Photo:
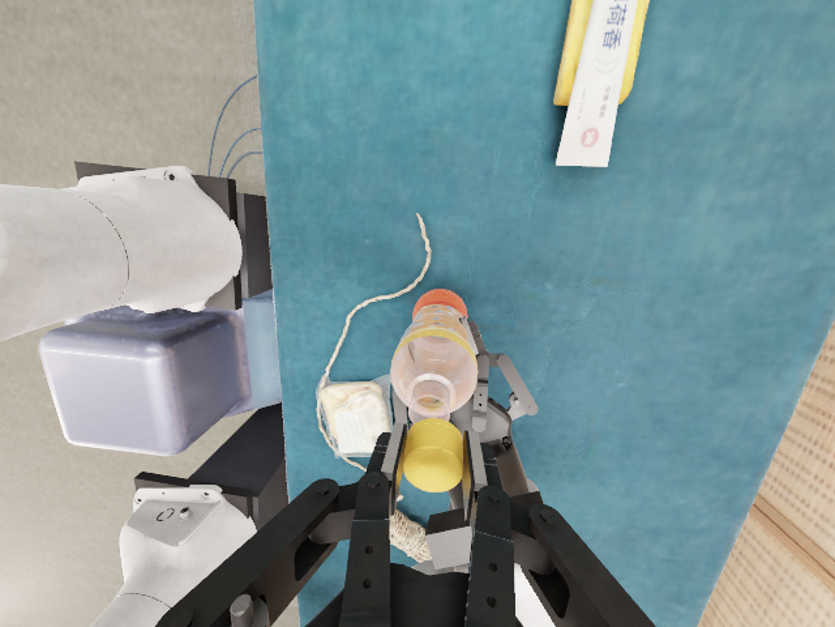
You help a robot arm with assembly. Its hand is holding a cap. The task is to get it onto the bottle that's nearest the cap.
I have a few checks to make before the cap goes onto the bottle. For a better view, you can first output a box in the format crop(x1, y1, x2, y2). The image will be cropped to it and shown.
crop(360, 350, 500, 490)
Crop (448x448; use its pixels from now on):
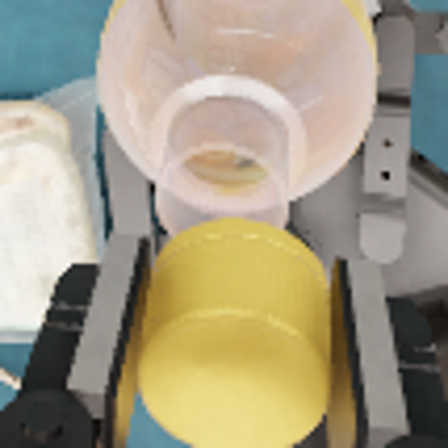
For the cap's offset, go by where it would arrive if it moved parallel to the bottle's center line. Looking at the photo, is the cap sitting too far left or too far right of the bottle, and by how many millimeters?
Too far right, 4 mm
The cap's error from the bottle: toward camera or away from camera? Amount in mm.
Away from camera, 4 mm.
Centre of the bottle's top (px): x=221, y=202
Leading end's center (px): x=238, y=291
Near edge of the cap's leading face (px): x=244, y=219
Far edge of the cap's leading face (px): x=233, y=359
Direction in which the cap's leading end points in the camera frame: [0.10, -0.36, 0.93]
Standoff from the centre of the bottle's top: 19 mm
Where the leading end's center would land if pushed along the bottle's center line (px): x=242, y=223
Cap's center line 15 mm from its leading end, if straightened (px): x=235, y=355
